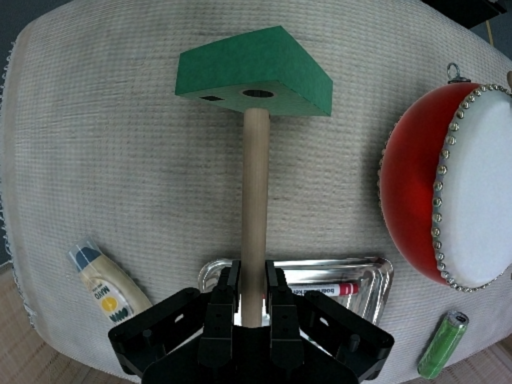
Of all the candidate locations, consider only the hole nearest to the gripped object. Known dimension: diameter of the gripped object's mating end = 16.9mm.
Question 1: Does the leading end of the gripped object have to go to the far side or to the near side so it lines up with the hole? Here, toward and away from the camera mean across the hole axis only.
far side
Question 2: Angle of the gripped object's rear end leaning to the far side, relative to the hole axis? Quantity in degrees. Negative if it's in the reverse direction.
0
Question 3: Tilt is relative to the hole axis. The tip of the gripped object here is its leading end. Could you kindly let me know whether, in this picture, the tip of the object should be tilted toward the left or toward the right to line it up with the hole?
The tip should be tilted toward the right.
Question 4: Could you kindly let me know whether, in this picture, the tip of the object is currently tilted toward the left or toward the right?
The tip is tilted toward the left.
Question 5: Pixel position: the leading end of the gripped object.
[257, 109]
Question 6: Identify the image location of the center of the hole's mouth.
[258, 93]
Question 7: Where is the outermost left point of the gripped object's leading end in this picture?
[244, 109]
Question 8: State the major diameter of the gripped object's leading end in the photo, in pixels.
26 px
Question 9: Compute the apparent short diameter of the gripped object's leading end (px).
4 px
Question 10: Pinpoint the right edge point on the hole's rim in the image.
[273, 95]
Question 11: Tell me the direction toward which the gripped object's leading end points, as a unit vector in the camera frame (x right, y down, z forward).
[0.03, -0.98, -0.17]
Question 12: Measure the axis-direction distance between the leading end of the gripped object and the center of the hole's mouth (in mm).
12.9 mm
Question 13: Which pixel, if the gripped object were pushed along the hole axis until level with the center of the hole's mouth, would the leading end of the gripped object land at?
[258, 90]
